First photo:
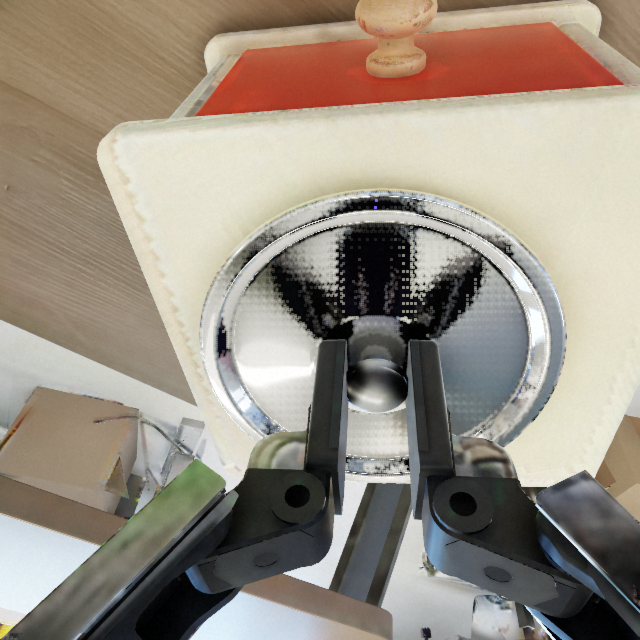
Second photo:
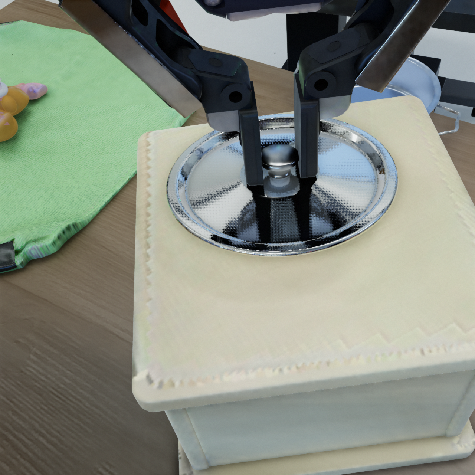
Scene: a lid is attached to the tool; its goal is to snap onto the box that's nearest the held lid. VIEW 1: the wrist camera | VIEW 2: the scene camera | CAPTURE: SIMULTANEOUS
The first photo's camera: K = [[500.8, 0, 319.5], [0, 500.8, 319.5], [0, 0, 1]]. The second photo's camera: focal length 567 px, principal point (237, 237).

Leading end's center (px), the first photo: (375, 358)
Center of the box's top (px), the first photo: (400, 356)
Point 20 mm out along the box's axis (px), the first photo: (402, 407)
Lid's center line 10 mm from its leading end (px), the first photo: (375, 381)
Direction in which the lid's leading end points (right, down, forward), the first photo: [0.09, -0.55, 0.83]
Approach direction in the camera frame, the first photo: [0.09, -0.66, 0.74]
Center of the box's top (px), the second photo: (301, 219)
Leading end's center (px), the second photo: (279, 180)
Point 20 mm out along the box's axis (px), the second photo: (301, 187)
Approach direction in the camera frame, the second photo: [0.10, 0.63, 0.77]
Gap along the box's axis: 12.9 mm
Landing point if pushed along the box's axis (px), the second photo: (281, 200)
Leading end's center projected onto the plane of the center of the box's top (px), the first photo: (375, 327)
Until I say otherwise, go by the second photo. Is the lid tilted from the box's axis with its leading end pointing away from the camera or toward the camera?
Toward
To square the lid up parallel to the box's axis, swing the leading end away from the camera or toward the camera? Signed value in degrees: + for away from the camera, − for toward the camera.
8
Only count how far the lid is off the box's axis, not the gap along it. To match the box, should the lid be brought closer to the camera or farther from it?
Closer
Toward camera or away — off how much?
11.7 mm away from the camera.
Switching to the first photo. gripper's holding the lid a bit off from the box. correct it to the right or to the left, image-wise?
to the right
